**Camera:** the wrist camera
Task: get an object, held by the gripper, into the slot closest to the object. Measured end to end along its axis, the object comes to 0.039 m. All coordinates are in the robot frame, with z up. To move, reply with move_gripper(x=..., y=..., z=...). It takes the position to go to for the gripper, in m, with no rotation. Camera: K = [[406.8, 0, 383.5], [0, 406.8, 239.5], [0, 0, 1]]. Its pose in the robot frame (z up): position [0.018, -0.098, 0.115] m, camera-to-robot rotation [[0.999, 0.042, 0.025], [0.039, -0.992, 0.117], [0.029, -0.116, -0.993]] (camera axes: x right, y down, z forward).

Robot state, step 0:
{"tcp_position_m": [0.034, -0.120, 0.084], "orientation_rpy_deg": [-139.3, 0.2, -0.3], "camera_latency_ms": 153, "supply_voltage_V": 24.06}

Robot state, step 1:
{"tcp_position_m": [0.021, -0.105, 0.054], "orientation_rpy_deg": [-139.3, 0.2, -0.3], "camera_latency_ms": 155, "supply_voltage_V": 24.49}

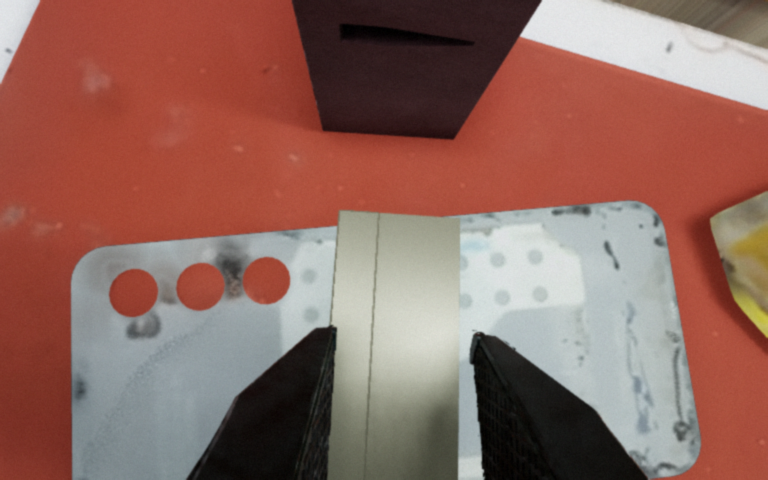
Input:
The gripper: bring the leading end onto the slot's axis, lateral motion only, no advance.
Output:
move_gripper(x=0.021, y=-0.105, z=0.052)

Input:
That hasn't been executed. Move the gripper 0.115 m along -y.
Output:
move_gripper(x=0.021, y=-0.220, z=0.054)

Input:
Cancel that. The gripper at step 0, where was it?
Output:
[0.034, -0.120, 0.084]
